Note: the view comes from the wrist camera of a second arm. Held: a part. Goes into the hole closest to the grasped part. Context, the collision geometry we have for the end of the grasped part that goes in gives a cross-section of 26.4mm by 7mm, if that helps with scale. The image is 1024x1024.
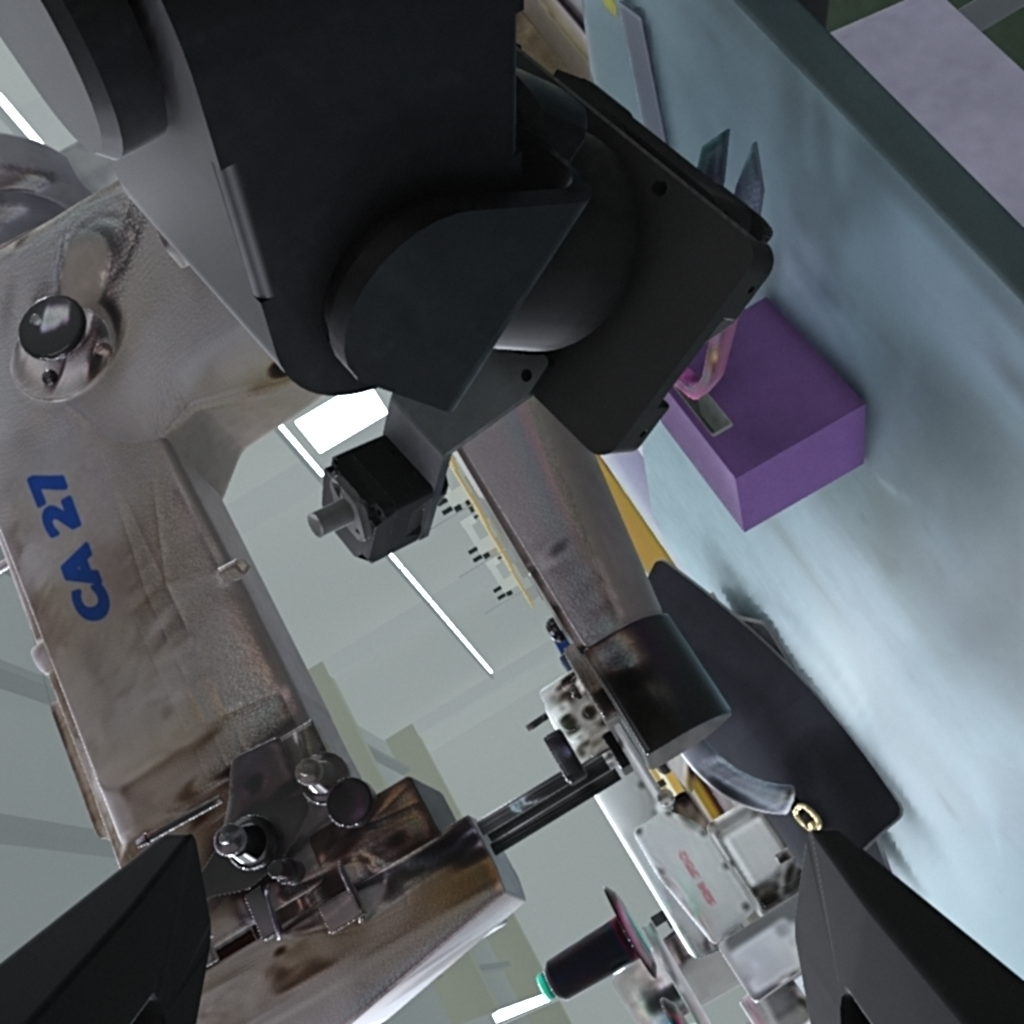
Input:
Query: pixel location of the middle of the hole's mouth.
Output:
(702, 404)

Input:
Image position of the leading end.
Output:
(686, 385)

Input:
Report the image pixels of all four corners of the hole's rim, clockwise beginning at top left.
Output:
(674, 386), (693, 376), (731, 423), (712, 434)

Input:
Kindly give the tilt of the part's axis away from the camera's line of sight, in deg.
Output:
44

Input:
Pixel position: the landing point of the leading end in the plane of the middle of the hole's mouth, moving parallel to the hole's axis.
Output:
(692, 414)

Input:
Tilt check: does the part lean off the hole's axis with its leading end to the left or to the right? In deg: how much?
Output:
16° left

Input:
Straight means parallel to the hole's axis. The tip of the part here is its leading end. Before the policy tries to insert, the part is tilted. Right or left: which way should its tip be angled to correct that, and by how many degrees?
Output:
Right, 16 degrees

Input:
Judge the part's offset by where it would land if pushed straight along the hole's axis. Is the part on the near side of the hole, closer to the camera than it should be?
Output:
Yes

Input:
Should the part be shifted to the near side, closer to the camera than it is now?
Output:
No

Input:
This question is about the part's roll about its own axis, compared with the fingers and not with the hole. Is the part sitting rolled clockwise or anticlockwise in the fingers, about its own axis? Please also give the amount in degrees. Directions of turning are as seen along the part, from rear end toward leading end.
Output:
1° clockwise

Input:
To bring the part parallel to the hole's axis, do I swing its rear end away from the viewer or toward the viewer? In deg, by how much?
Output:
5° toward

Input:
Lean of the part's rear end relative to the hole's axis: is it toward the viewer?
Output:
No

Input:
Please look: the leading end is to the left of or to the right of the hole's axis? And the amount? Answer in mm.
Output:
4.4 mm left

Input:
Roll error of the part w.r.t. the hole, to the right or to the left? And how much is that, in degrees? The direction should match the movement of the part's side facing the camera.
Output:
13° right

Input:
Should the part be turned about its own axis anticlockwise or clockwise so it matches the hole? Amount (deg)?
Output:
13° clockwise
